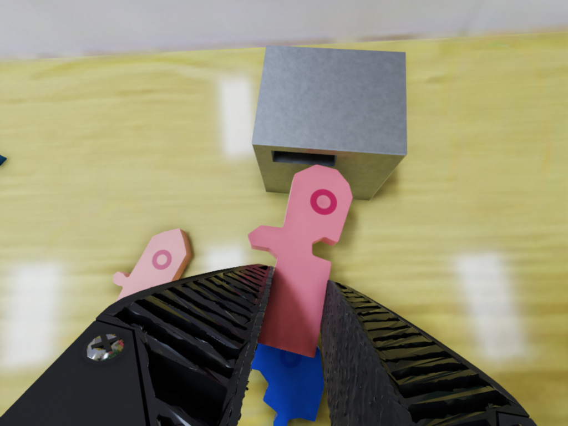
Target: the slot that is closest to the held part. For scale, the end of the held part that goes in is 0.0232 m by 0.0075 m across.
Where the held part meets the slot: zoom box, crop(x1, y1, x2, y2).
crop(160, 100, 450, 390)
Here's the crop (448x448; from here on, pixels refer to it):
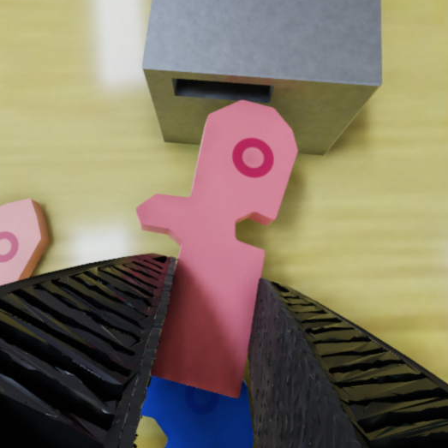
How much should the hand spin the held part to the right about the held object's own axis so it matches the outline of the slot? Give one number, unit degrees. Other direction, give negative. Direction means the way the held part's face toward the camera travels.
-8
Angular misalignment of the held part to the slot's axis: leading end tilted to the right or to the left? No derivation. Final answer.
right
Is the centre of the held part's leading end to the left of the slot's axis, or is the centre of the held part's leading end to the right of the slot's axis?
right
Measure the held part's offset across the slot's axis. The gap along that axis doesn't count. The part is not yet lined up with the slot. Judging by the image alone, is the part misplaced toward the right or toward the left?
Toward the right
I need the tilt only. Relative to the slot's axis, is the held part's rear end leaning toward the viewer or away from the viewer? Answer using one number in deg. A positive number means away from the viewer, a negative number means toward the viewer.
-4
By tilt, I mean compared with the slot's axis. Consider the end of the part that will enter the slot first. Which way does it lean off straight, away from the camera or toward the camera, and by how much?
Away from the camera, 4°
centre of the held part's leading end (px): [255, 109]
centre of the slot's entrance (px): [222, 91]
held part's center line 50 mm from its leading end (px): [207, 307]
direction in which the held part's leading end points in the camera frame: [0.26, -0.91, 0.31]
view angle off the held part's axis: 62 degrees
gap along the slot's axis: 4.4 mm
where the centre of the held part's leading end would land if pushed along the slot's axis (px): [256, 94]
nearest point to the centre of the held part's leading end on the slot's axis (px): [220, 106]
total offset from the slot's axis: 9.0 mm
